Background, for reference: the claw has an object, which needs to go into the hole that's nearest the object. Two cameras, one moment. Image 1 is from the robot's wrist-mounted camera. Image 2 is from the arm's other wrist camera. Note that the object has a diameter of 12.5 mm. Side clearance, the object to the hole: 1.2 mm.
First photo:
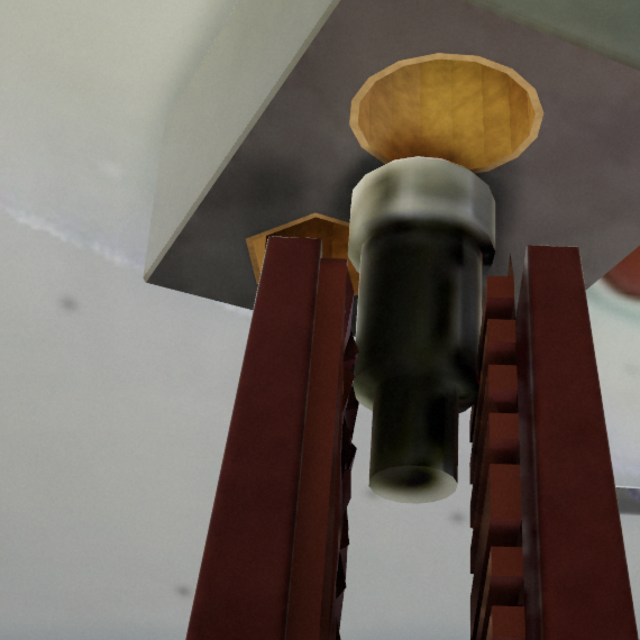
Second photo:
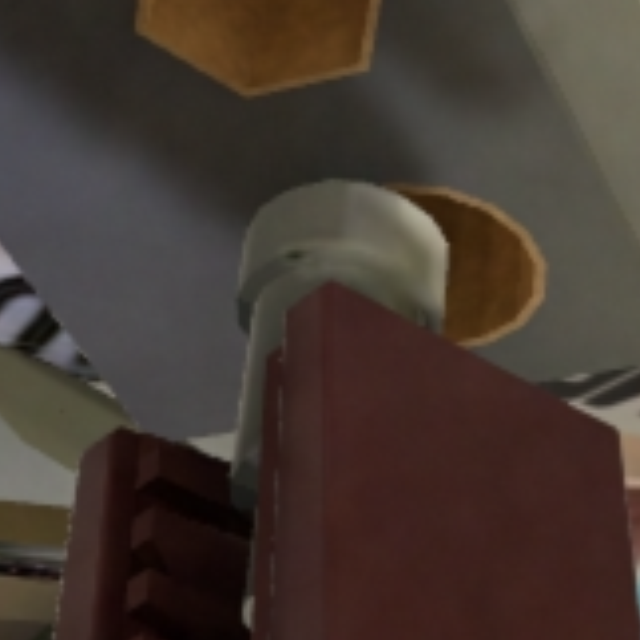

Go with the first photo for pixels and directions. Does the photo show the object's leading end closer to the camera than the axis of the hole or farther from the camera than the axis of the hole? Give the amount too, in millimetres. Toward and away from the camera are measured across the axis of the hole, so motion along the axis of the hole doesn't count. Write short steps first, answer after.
The first photo: leading end at (423, 194), hole at (446, 119)
The second photo: leading end at (347, 238), hole at (419, 270)
Let g be the gap along the axis, d the offset away from the first photo's camera, and s the offset to the right in the first photo
s ≈ -2.1 mm
In the first photo it looks 6.6 mm out along the axis: 0.77 g + 0.64 d + 0.01 s = 6.6
In the second photo it looks -1.4 mm out along the axis: 0.77 g - 0.35 d + 0.54 s = -1.4
Solving: g = 2.8 mm, d = 7.0 mm
Answer: 7.0 mm farther
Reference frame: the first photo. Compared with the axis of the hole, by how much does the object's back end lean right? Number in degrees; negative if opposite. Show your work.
Leading end at (423, 194)
20 mm back along its center line: (416, 394)
If it were straight, that would be at (424, 397)
The difference has a component of 8.0 px left
At about 12.56 px/mm, that's 8.0 / 12.56 = 0.6 mm
Its back end leans asin(0.6 / 20) = 2° that way, so its leading end points right
Answer: -2
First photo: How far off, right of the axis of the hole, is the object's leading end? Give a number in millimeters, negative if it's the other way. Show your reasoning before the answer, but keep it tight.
Leading end at (423, 194), hole at (446, 119)
Gap along the axis ≈ 2.9 mm
Pushed straight in, it lands at (423, 168)
Its miss has a component of 23.5 px left
Scale that way ≈ 11.45 px/mm
Offset = 23.5 / 11.45 = 2.1 mm
Answer: -2.1
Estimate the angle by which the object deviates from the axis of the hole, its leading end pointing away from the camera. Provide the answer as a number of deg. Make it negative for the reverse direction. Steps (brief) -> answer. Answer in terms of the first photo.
Leading end at (423, 194)
20 mm back along its center line: (416, 394)
If it were straight, that would be at (424, 397)
The difference has a component of 2.7 px closer to the camera
At about 5.84 px/mm, that's 2.7 / 5.84 = 0.5 mm
Its back end leans asin(0.5 / 20) = 1° that way, so its leading end points farther from the camera
Answer: 1
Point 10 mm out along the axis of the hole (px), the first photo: (447, 214)
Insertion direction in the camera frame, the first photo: [-0.03, -0.83, 0.56]
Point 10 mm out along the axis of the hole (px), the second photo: (402, 392)
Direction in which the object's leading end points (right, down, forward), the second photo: [0.10, -0.71, 0.70]
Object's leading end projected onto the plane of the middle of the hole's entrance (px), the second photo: (353, 204)
